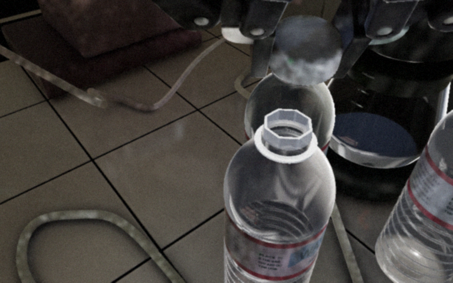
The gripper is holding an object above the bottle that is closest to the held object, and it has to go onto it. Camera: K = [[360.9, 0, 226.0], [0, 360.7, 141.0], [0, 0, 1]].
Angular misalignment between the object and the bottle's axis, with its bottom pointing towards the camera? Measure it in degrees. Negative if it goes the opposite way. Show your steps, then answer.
Bottom at x=302, y=58
10 mm back along its center line: x=306, y=40
If it were straight, that would be at x=305, y=36
The difference has a component of 2.8 px nearer to the camera
At about 1.17 px/mm, that's 2.8 / 1.17 = 2.4 mm
Its top leans asin(2.4 / 10) = 14° that way, so its bottom points further from the camera
=> -14
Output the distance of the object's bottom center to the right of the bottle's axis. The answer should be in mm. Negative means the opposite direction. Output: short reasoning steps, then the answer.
Bottom at x=302, y=58, bottle at x=288, y=123
Gap along the axis ≈ 36.5 mm
Pushed straight on, it lands at x=291, y=126
Its miss has a component of 3.6 px to the right
Scale that way ≈ 2.09 px/mm
Offset = 3.6 / 2.09 = 1.7 mm
=> 1.7
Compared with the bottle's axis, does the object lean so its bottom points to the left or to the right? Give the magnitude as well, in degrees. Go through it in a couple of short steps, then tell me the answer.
Bottom at x=302, y=58
10 mm back along its center line: x=306, y=40
If it were straight, that would be at x=305, y=36
The difference has a component of 1.4 px to the right
At about 2.58 px/mm, that's 1.4 / 2.58 = 0.5 mm
Its top leans asin(0.5 / 10) = 3° that way, so its bottom points to the left
=> left, 3°
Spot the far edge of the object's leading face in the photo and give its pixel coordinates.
x=306, y=35
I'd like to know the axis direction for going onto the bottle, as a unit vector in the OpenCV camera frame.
[0.00, 0.74, 0.68]
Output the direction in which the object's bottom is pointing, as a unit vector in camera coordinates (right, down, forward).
[0.00, 0.54, 0.84]
